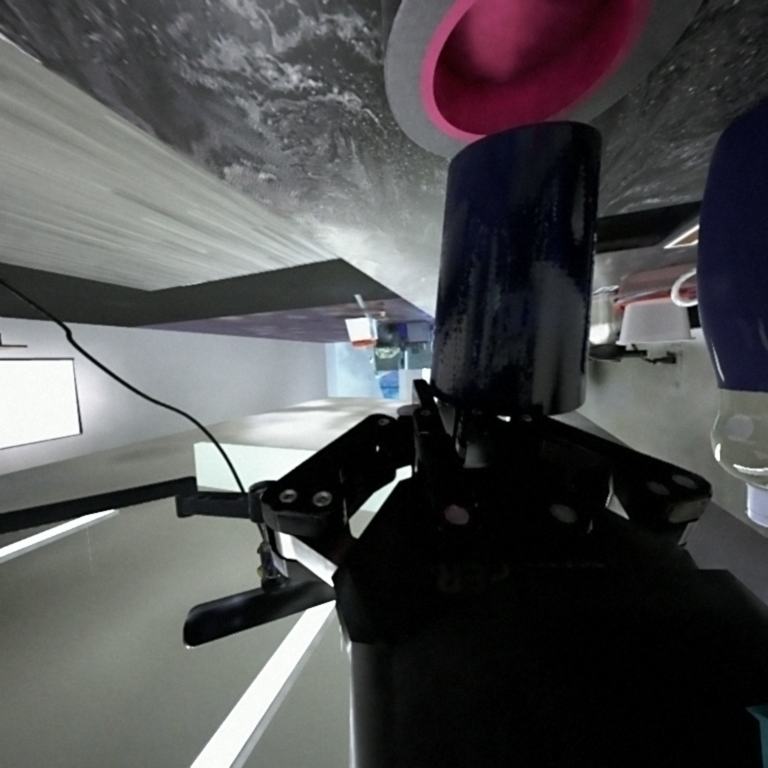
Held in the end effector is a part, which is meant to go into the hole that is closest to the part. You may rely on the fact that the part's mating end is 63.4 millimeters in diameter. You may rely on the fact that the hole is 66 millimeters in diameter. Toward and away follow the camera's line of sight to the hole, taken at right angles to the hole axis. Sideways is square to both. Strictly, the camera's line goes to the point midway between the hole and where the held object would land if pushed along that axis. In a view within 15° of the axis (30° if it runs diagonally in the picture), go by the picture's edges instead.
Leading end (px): (518,155)
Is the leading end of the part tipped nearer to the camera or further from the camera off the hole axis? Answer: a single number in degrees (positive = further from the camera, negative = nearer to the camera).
-12
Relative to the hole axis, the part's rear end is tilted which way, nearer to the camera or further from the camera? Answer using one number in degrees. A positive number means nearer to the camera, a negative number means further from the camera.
-12
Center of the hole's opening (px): (521,69)
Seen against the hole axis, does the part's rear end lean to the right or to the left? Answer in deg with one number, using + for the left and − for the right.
5
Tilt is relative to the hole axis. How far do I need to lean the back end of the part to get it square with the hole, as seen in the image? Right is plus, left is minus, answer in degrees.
5°
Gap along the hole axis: 21 mm
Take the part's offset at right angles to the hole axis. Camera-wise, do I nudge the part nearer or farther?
nearer
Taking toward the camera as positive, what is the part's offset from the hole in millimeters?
-17 mm
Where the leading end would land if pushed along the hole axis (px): (518,104)
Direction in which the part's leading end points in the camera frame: [-0.04, -0.96, -0.29]
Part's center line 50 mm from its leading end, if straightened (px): (519,273)
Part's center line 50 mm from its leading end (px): (509,277)
